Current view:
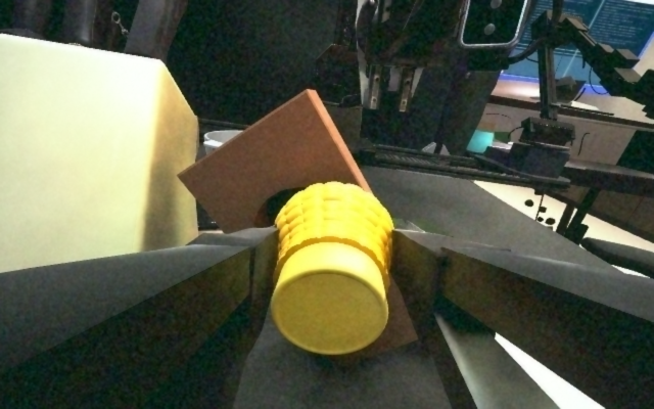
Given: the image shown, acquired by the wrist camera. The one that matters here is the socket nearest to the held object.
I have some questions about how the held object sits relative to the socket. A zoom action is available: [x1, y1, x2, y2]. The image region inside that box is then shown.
[240, 100, 520, 380]
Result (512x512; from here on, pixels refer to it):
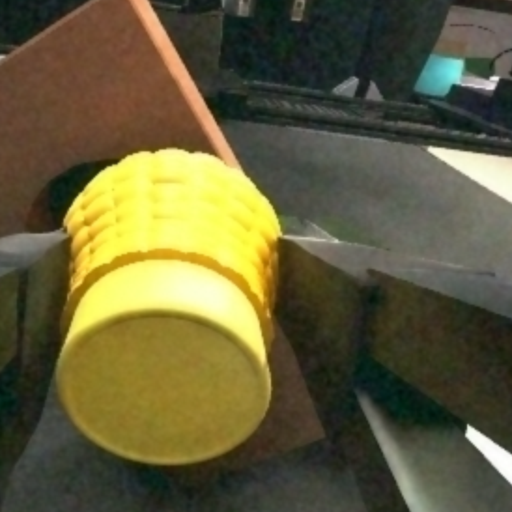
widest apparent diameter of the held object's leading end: 203 px
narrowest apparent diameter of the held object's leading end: 174 px
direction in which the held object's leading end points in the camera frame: [0.06, -0.40, 0.91]
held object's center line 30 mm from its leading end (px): [164, 357]
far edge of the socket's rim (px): [106, 320]

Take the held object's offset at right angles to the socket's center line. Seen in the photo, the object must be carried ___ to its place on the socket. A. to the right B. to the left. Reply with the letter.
B

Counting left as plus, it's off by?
-11 mm
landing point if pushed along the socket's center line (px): [172, 211]
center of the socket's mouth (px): [115, 246]

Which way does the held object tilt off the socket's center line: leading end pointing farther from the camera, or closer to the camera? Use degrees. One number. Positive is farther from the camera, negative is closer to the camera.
-1
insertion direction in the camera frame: [0.04, -0.39, 0.92]

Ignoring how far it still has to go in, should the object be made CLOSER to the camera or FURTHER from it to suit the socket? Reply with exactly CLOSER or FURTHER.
FURTHER
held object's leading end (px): [171, 242]
